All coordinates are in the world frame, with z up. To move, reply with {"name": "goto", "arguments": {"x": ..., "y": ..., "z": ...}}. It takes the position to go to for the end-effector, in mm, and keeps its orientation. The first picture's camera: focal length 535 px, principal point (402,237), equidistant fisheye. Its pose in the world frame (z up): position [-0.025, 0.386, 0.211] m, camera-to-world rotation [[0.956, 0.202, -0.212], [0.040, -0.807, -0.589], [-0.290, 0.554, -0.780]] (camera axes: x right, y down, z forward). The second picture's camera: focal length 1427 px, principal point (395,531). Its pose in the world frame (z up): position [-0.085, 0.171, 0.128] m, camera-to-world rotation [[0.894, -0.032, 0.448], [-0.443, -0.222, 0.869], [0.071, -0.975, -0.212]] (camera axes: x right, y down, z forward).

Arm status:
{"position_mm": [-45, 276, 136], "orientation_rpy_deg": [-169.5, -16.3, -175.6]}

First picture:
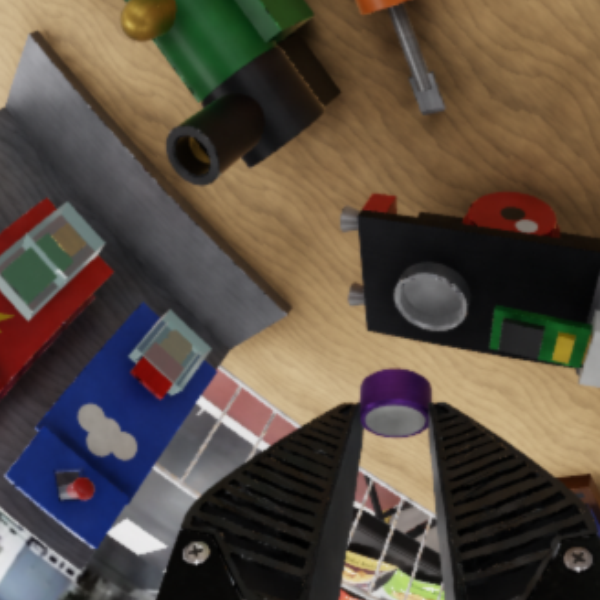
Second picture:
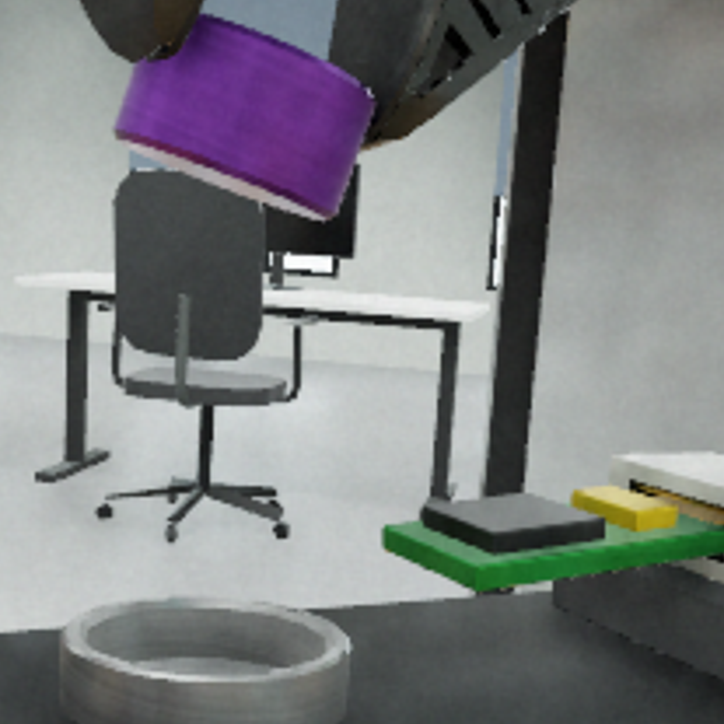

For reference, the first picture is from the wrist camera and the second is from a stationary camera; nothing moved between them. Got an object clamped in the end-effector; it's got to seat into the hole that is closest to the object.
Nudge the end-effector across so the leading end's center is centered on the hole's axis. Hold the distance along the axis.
{"name": "goto", "arguments": {"x": -45, "y": 274, "z": 136}}
